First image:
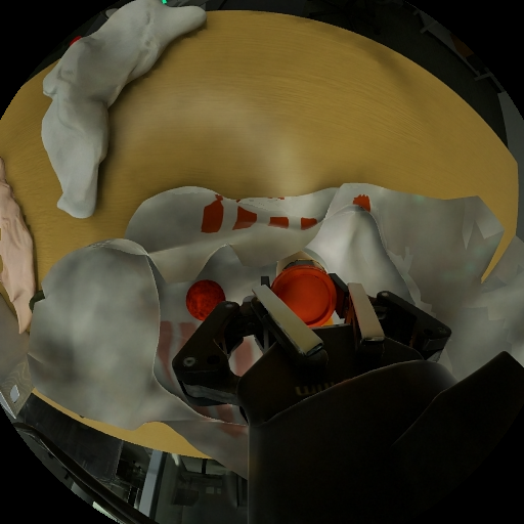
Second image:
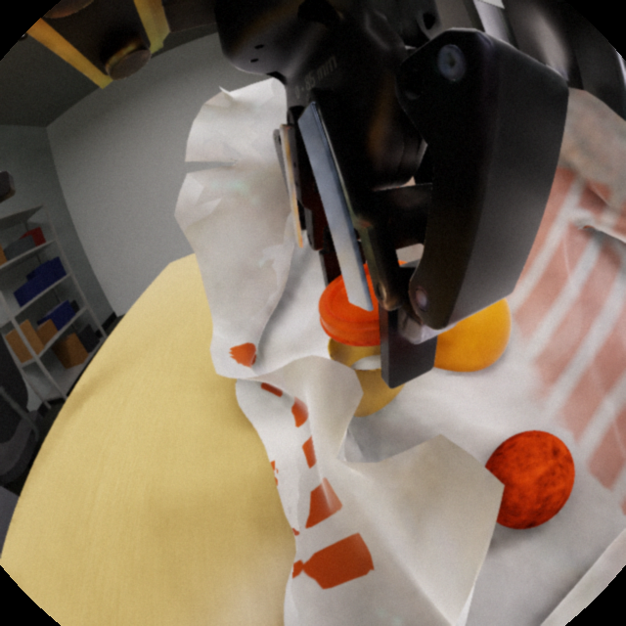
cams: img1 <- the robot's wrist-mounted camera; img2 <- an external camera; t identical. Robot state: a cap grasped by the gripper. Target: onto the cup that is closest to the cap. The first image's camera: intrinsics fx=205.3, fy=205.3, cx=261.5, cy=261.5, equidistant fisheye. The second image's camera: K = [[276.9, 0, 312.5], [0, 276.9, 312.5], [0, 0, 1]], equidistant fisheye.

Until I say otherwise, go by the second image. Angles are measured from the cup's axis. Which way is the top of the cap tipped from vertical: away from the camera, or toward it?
toward
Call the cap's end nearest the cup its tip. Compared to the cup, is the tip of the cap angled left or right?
Right.
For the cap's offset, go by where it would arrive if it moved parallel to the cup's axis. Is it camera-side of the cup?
Yes.
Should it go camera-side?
No.
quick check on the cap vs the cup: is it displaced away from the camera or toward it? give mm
toward the camera, 5 mm
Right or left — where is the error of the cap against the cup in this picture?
Right
